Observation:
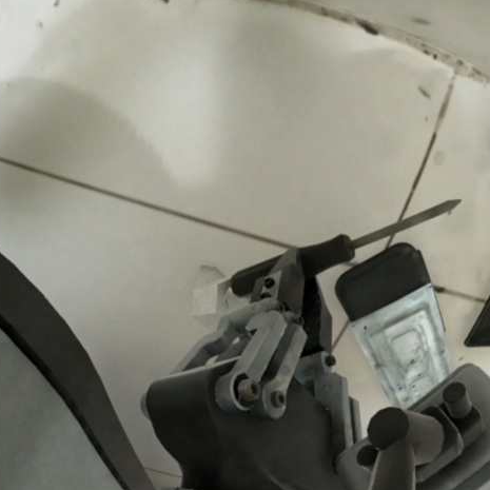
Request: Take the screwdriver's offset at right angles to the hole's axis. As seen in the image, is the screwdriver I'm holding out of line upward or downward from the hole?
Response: upward
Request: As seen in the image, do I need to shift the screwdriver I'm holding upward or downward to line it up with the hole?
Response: downward
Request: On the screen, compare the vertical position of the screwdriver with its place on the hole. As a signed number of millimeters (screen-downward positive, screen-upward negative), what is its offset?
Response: -10 mm
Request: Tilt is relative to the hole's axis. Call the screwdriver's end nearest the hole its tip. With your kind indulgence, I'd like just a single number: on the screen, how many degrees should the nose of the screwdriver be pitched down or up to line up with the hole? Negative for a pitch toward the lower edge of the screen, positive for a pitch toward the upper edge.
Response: +4°
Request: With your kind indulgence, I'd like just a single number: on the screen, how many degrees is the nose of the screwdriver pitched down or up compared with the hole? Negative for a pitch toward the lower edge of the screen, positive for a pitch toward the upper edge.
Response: -4°
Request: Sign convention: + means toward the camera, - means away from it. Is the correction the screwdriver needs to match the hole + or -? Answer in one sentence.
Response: The correction is +.
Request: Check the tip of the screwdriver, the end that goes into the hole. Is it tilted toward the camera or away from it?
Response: Toward the camera
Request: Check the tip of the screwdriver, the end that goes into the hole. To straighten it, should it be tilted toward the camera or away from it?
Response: Away from it
